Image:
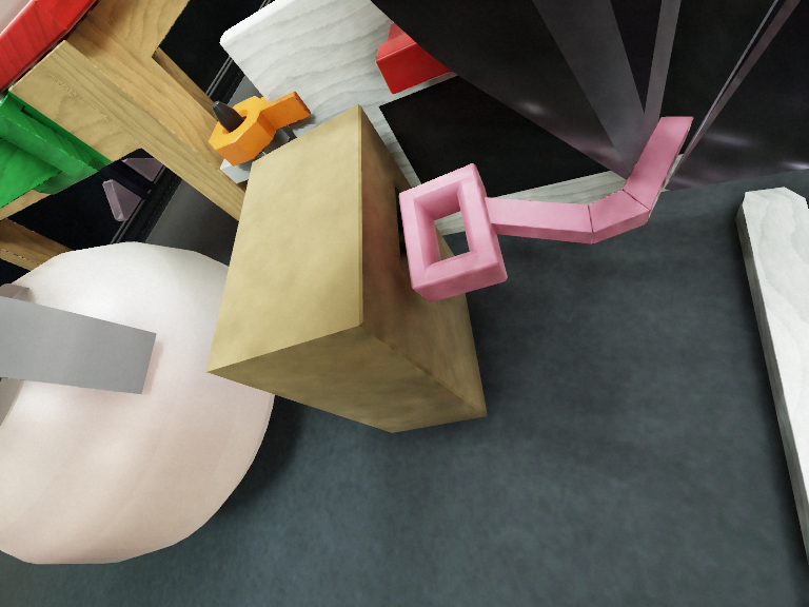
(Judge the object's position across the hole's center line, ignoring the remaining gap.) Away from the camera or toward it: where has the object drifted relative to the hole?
Toward it
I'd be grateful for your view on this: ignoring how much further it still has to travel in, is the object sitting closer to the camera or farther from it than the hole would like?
closer
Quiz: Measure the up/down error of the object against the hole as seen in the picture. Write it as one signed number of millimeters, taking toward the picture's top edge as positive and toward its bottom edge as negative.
-4.8 mm
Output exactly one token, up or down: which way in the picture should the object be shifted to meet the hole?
up
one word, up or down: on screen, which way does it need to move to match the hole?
up
